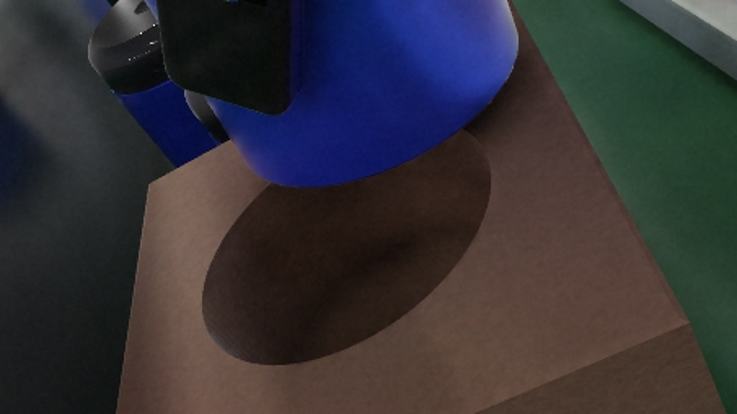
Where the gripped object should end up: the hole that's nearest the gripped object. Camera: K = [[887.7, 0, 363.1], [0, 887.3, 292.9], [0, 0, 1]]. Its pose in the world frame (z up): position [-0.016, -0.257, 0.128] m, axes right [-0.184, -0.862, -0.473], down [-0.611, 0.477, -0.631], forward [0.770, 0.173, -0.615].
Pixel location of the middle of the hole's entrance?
(338, 231)

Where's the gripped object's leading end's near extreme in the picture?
(426, 155)

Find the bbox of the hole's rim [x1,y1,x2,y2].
[202, 119, 490, 365]

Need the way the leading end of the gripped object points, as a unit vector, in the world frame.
[0.01, 0.10, -1.00]

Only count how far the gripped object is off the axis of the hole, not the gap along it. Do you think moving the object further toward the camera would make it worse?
No

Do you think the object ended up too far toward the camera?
No

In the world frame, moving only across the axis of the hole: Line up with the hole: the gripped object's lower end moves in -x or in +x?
-x

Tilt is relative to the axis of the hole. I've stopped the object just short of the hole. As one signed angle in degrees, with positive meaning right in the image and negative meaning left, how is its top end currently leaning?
6°

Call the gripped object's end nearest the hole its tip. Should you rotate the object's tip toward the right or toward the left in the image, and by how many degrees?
Toward the right, 6°

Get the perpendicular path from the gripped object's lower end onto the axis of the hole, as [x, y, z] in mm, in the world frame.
[-27.4, 17.5, 0.0]

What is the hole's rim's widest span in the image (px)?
331

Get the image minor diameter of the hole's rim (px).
185

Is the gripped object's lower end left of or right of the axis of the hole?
right

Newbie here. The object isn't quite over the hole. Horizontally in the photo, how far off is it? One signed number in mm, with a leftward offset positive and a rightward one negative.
-21 mm

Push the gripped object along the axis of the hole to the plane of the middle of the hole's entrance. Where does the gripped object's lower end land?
(389, 114)

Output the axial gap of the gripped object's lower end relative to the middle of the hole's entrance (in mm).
7

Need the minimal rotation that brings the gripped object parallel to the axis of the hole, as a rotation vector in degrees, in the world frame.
[-6, 1, 0]

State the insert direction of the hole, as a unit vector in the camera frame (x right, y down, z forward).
[0.47, 0.63, 0.61]

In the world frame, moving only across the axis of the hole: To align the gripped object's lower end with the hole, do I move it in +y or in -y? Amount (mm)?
17 mm +y

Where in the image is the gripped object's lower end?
(374, 88)

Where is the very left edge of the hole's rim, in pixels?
(203, 320)

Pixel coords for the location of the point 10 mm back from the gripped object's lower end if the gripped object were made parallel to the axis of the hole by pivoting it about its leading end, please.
(350, 48)

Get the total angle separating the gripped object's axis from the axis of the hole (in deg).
6
